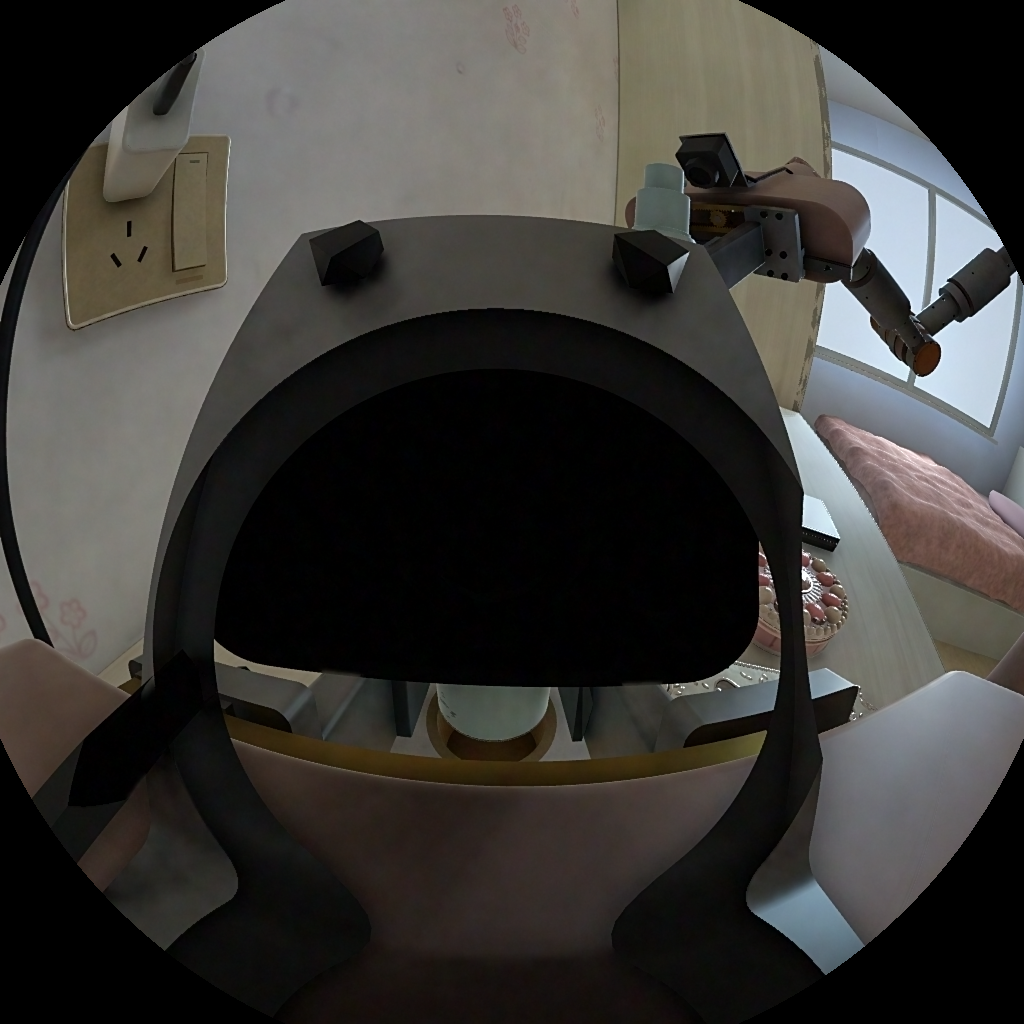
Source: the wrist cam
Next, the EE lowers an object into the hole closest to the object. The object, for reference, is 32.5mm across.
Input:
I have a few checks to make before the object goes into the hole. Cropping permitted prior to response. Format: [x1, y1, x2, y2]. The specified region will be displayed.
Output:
[390, 610, 620, 840]
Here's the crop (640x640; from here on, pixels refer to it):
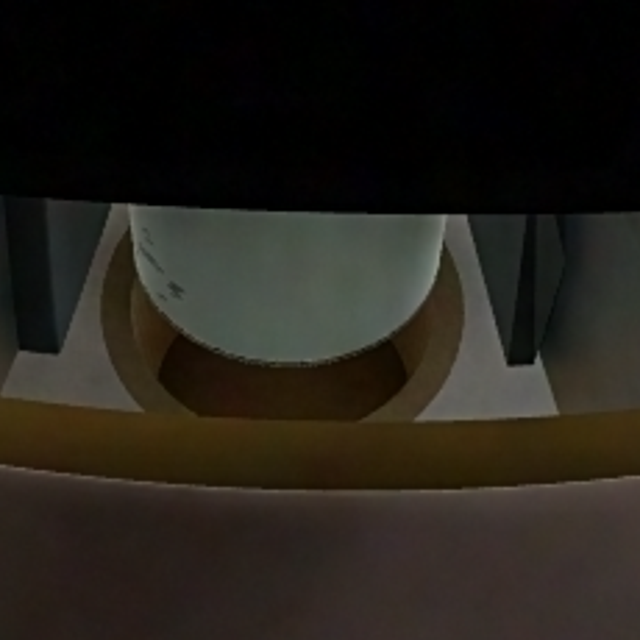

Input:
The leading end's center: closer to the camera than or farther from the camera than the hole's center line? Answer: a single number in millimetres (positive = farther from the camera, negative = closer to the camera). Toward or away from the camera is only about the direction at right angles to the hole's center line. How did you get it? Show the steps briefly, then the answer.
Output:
Leading end at x=286, y=252, hole at x=282, y=301
Gap along the axis ≈ 5.8 mm
Pushed straight in, it lands at x=286, y=276
Its miss has a component of 24.3 px farther from the camera
Scale that way ≈ 7.68 px/mm
Offset = 24.3 / 7.68 = 3.2 mm
Final answer: 3.2

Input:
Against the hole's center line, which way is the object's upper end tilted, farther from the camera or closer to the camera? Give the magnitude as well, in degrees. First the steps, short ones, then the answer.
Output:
If it were straight, the object would be seen about 29° from end-on
It's seen about 41° from end-on
Its upper end leans 41 - 29 = 12° farther from the camera, so its leading end points closer to the camera
Final answer: Farther, 12°

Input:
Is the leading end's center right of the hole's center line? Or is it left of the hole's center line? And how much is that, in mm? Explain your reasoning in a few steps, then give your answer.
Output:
Leading end at x=286, y=252, hole at x=282, y=301
Gap along the axis ≈ 5.8 mm
Pushed straight in, it lands at x=286, y=276
Its miss has a component of 4.2 px right
Scale that way ≈ 9.06 px/mm
Offset = 4.2 / 9.06 = 0.5 mm
Final answer: Right, 0.5 mm
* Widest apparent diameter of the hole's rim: 303 px
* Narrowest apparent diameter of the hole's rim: 257 px
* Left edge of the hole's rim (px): x=131, y=296
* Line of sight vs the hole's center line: 27°
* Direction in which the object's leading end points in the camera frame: [-0.04, 0.93, 0.36]
